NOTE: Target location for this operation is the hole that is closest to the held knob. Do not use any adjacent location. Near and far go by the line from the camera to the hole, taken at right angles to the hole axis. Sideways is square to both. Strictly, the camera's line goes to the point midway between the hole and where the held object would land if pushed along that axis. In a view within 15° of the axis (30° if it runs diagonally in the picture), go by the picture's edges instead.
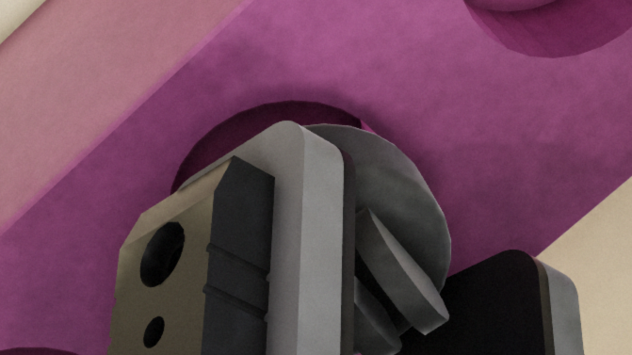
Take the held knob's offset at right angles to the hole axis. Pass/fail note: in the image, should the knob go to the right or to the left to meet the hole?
To the left
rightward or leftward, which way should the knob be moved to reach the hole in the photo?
leftward
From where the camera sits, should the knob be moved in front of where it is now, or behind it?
behind
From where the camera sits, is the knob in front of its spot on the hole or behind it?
in front
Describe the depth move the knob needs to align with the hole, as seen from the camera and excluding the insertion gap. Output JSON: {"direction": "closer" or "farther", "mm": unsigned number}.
{"direction": "farther", "mm": 3.8}
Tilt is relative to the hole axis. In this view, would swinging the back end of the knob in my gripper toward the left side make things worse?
Yes
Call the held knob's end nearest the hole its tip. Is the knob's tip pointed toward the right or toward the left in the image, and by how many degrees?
Toward the right, 3°
